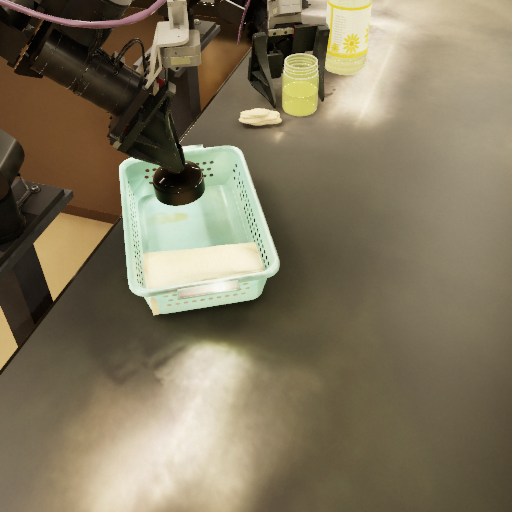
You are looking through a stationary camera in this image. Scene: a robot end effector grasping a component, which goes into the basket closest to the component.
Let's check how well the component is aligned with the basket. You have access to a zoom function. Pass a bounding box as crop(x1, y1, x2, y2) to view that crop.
crop(80, 50, 390, 360)
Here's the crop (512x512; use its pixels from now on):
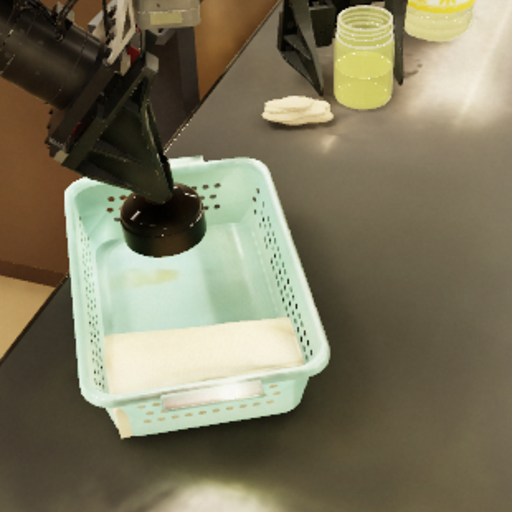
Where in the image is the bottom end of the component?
(165, 232)
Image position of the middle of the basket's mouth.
(185, 262)
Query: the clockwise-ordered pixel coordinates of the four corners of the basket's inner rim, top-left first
(68, 181), (259, 157), (327, 362), (88, 399)
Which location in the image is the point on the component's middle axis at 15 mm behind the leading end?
(162, 216)
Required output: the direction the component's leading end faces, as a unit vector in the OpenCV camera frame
[0.08, 0.72, 0.68]
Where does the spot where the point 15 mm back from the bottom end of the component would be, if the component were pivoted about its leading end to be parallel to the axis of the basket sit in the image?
(163, 216)
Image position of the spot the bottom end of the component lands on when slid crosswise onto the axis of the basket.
(183, 250)
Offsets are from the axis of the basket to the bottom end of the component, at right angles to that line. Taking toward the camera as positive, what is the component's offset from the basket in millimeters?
-25.9 mm
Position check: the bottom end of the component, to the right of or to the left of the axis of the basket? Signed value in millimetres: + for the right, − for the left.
-12.4
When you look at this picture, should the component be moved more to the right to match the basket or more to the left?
right
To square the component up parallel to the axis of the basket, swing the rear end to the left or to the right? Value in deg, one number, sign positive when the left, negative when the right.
-4
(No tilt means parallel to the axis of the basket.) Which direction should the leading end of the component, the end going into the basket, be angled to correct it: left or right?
left
